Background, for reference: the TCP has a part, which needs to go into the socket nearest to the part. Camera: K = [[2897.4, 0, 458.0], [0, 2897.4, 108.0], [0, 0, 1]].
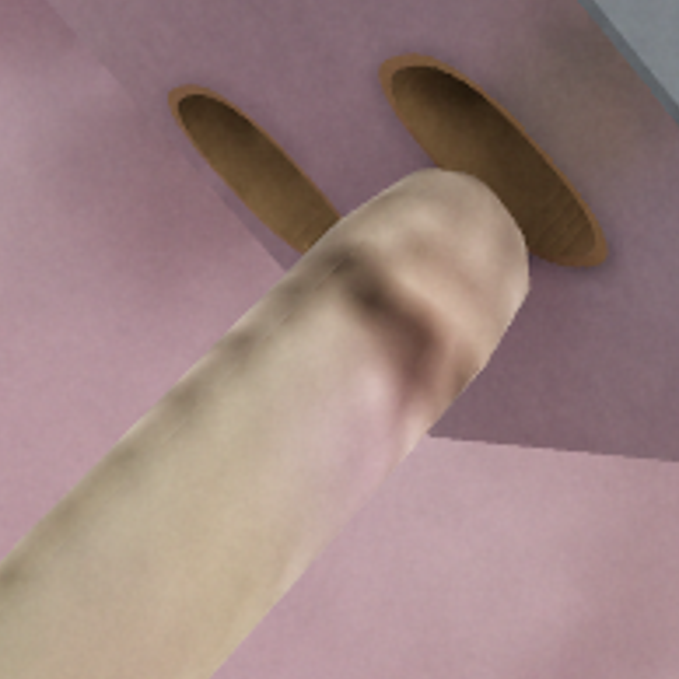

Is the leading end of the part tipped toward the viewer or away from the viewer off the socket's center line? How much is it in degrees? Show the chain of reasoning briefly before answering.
If it were straight, the part would be seen about 68° from end-on
It's seen about 54° from end-on
Its rear end leans 68 - 54 = 14° toward the viewer, so its leading end points away from the viewer
Answer: away, 14 deg
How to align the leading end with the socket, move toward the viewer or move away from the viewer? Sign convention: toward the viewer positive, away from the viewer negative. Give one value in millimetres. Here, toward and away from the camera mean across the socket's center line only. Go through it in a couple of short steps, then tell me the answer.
Leading end at (482, 218), socket at (492, 162)
Gap along the axis ≈ 2.4 mm
Pushed straight in, it lands at (502, 195)
Its miss has a component of 17.4 px away from the viewer
Scale that way ≈ 5.23 px/mm
Offset = 17.4 / 5.23 = 3.3 mm
Answer: 3.3
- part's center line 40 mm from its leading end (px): (141, 581)
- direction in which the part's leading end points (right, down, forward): [0.56, -0.57, 0.61]
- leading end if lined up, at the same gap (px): (471, 185)
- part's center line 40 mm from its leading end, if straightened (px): (118, 628)
